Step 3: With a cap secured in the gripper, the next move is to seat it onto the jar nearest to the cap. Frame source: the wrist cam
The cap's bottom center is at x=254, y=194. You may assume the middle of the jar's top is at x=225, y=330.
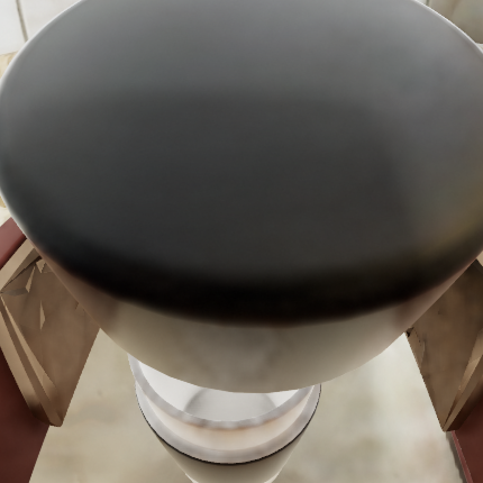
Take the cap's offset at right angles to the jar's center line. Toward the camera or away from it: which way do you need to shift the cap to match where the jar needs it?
Away

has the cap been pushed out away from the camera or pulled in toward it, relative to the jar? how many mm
pulled in toward the camera, 2.1 mm

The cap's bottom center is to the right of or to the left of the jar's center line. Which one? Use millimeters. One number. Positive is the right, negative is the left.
4.8

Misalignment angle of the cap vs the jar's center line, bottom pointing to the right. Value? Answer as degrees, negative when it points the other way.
0

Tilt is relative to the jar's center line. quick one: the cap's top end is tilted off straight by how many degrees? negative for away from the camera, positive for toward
+10°

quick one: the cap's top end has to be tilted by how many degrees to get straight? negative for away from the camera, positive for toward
-10°

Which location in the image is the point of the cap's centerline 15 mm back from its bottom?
x=258, y=102

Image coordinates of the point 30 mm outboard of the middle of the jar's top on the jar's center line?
x=219, y=229

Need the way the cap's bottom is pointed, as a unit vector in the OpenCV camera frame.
[-0.06, 0.56, 0.83]

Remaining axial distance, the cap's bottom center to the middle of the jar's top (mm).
38.7 mm

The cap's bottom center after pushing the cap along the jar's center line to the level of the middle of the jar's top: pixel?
x=248, y=339

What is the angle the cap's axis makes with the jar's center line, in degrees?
10 degrees
